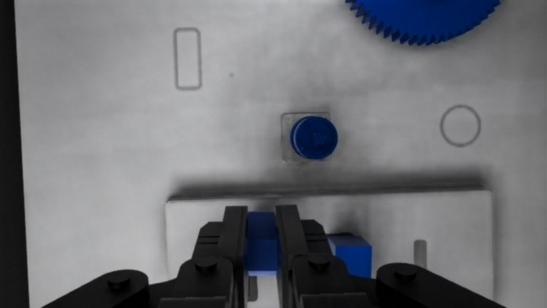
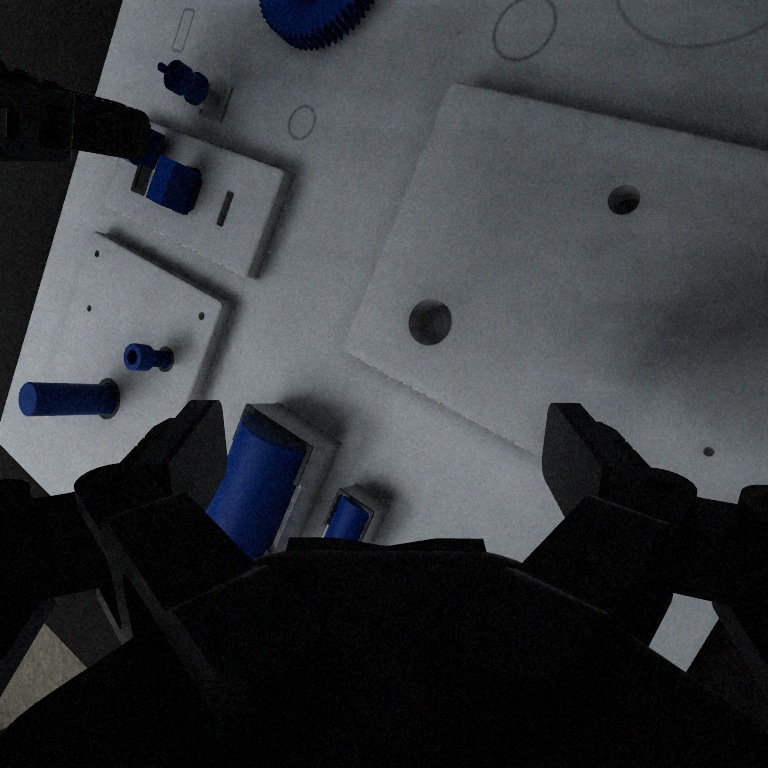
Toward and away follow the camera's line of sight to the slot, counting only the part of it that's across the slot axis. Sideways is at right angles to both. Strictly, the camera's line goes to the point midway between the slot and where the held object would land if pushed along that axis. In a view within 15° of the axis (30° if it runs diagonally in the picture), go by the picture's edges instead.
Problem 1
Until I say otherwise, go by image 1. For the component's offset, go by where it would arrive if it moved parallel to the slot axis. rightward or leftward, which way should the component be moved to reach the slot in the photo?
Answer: leftward
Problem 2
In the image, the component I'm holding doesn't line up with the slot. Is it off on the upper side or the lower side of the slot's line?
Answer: upper
